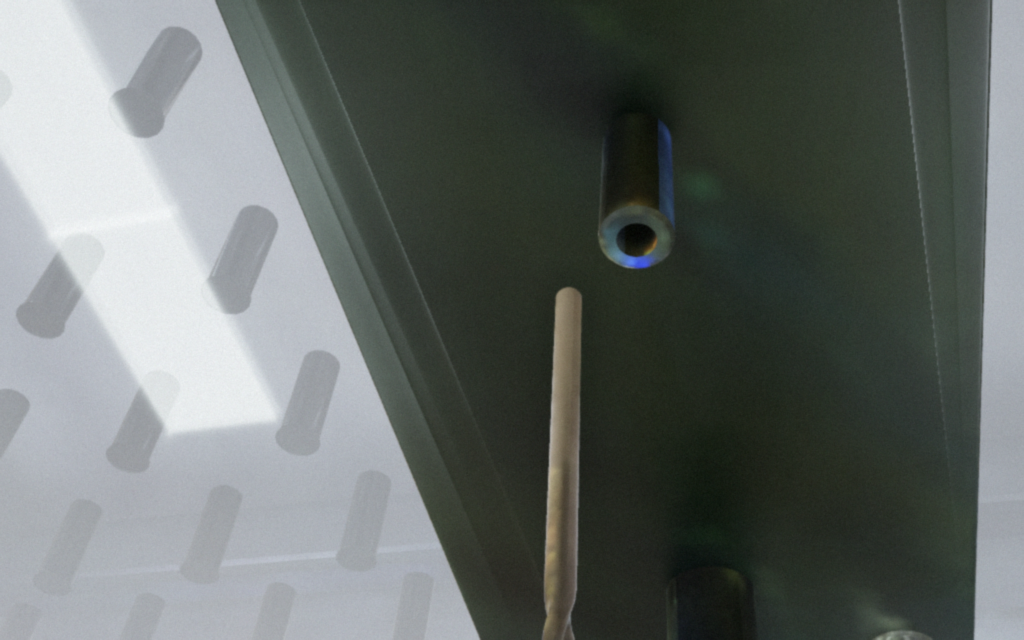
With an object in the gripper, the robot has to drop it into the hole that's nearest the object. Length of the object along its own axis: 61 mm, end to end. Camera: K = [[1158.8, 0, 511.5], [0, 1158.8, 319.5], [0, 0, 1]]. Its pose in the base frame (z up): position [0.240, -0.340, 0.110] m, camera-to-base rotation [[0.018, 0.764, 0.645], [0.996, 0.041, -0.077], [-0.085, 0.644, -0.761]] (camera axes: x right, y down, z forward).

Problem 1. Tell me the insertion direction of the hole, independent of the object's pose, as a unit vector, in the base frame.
[0.00, 0.00, -1.00]
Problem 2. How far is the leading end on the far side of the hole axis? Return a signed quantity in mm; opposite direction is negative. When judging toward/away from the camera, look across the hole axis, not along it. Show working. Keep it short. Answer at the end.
Leading end at [568, 295], hole at [636, 240]
Gap along the axis ≈ 14.0 mm
Pushed straight in, it lands at [576, 193]
Its miss has a component of 44.6 px closer to the camera
Scale that way ≈ 9.37 px/mm
Offset = 44.6 / 9.37 = 4.8 mm
So: -4.8
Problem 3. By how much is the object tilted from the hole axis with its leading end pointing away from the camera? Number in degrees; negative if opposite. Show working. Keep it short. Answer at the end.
Leading end at [568, 295]
20 mm back along its center line: [562, 501]
If it were straight, that would be at [553, 490]
The difference has a component of 11.3 px farther from the camera
At about 10.32 px/mm, that's 11.3 / 10.32 = 1.1 mm
Its rear end leans asin(1.1 / 20) = 3° that way, so its leading end points closer to the camera
So: -3
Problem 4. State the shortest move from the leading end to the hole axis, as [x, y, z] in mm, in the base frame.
[4.8, 5.4, 0.0]
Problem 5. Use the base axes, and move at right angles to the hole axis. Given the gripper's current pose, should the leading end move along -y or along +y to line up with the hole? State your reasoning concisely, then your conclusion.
Move right ≈ 5.4 mm, along [0.00, 1.00, 0.00]
Move farther from the camera ≈ 4.8 mm, along [1.00, 0.00, 0.00]
y: 5.4 × 1.0 + 4.8 × 0.0 = 5.4 mm
So: +y
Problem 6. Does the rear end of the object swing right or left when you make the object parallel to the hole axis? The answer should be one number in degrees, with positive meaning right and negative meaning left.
-2
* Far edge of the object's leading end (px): [568, 304]
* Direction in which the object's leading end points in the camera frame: [0.05, -0.69, 0.73]
